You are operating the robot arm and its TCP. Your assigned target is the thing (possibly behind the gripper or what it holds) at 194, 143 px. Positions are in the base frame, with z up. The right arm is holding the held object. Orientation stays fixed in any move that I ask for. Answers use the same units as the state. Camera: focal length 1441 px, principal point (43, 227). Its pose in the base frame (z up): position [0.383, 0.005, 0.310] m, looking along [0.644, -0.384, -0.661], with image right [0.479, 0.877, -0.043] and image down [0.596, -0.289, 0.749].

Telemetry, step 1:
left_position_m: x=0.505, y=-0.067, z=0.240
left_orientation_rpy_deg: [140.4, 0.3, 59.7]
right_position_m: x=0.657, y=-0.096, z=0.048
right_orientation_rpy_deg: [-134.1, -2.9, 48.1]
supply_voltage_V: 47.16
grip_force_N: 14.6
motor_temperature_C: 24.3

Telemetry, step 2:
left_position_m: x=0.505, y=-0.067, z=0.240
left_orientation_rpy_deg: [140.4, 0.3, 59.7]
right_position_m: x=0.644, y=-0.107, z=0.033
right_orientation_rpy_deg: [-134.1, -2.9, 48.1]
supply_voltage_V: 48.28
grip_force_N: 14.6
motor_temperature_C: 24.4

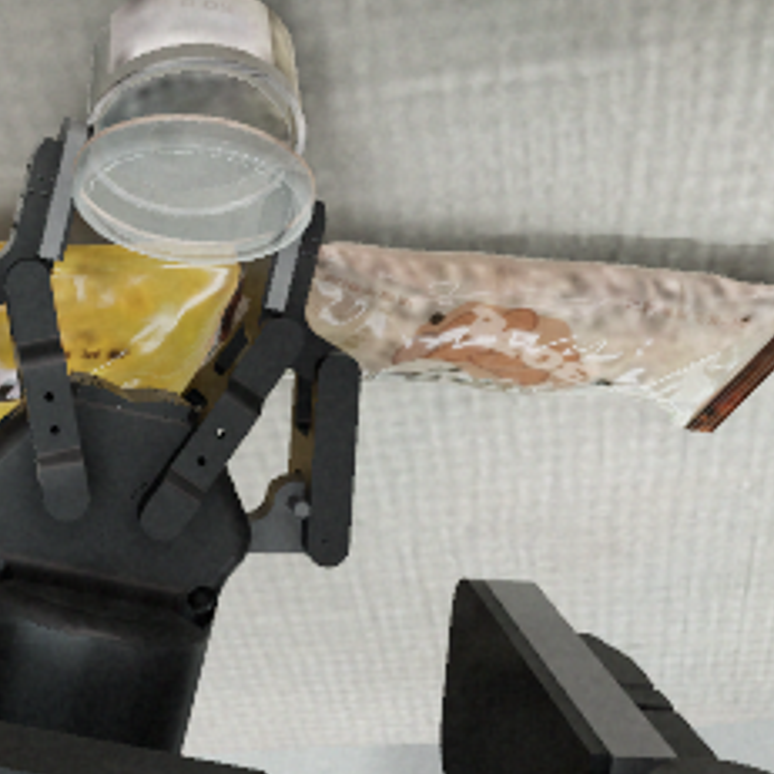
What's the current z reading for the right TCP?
0.033
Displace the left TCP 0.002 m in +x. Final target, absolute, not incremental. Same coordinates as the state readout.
x=0.507, y=-0.067, z=0.240
